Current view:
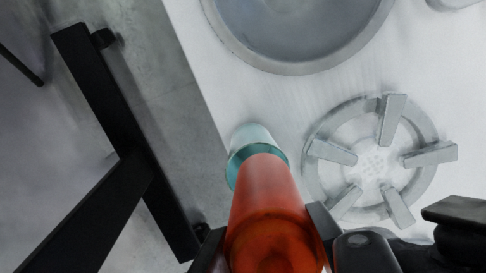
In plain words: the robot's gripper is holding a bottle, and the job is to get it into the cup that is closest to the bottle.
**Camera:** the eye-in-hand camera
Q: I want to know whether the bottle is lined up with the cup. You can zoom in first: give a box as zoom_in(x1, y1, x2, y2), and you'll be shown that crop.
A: zoom_in(190, 43, 420, 273)
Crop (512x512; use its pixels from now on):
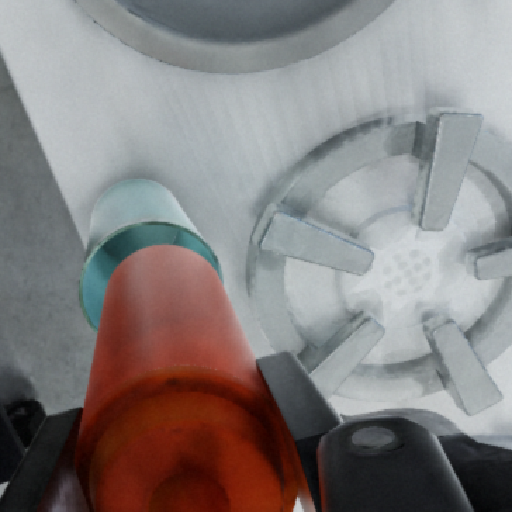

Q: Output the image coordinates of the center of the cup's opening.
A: (151, 290)

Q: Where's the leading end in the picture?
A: (164, 301)

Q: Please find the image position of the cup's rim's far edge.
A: (165, 350)

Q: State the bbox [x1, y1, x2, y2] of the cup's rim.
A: [82, 225, 220, 351]

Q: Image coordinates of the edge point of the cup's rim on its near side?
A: (136, 227)

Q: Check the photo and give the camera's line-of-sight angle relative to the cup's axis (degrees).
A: 26°

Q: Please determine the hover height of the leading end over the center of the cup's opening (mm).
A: 24 mm

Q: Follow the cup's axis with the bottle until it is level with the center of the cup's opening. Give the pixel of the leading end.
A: (156, 267)

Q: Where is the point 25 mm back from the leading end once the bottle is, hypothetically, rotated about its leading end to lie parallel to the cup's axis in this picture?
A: (175, 347)

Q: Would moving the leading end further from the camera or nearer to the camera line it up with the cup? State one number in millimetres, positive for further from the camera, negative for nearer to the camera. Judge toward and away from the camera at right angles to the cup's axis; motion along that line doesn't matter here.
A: +7

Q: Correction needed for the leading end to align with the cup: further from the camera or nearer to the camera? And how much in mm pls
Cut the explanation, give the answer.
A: Further, 7 mm

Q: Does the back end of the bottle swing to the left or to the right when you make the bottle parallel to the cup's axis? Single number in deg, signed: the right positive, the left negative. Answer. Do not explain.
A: +3

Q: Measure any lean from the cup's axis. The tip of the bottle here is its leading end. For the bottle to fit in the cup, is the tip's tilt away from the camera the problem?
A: Yes

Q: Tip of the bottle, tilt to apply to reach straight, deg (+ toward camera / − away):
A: 9°
